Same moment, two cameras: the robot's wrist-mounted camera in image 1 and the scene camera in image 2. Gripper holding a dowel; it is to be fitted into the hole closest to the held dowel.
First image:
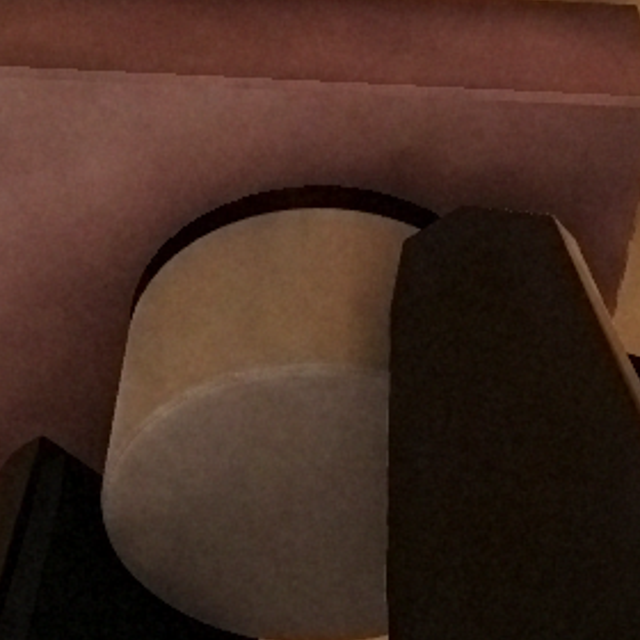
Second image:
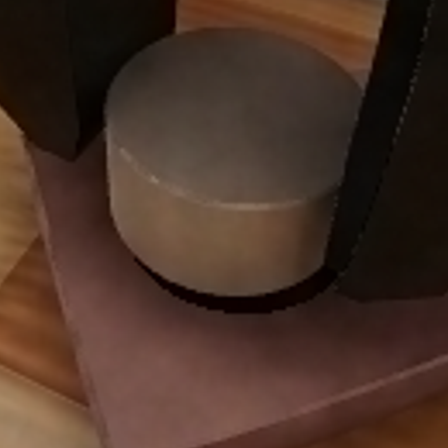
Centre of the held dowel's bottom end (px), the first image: (320, 348)
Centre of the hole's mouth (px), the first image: (319, 328)
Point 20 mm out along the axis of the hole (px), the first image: (319, 565)
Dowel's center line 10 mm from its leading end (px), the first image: (317, 461)
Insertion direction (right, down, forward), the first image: [-0.04, -0.55, 0.83]
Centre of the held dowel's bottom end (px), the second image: (229, 198)
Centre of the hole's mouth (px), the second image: (239, 215)
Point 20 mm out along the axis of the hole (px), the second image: (258, 81)
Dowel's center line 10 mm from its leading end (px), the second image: (237, 135)
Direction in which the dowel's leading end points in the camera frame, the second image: [0.00, 0.66, 0.75]
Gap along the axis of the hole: 3 mm
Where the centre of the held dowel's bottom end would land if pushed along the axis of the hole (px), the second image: (227, 218)
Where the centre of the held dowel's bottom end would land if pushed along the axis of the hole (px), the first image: (320, 313)
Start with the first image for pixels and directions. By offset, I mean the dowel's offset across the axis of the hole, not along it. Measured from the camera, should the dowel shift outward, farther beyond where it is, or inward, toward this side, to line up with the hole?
Outward
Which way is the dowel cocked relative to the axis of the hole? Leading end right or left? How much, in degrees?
1.2° right
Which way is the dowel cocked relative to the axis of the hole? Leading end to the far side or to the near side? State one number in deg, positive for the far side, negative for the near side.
0.7
